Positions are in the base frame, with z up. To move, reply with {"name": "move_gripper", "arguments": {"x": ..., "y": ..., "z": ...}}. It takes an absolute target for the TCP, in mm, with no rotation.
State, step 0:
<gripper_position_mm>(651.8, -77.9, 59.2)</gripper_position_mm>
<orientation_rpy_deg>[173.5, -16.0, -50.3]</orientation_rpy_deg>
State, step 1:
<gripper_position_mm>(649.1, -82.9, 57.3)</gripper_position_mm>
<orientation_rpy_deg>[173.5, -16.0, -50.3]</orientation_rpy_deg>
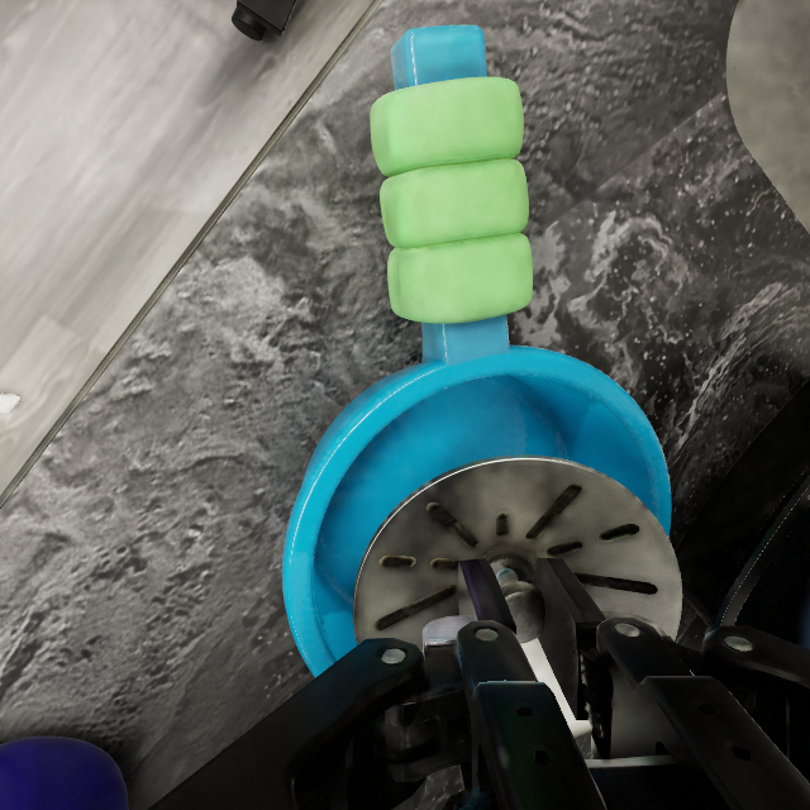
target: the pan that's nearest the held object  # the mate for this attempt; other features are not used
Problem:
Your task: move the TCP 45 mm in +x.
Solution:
{"name": "move_gripper", "arguments": {"x": 694.1, "y": -82.9, "z": 57.3}}
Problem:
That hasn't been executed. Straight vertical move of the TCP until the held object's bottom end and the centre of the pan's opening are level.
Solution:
{"name": "move_gripper", "arguments": {"x": 649.1, "y": -82.9, "z": 54.5}}
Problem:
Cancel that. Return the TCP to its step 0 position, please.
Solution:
{"name": "move_gripper", "arguments": {"x": 651.8, "y": -77.9, "z": 59.2}}
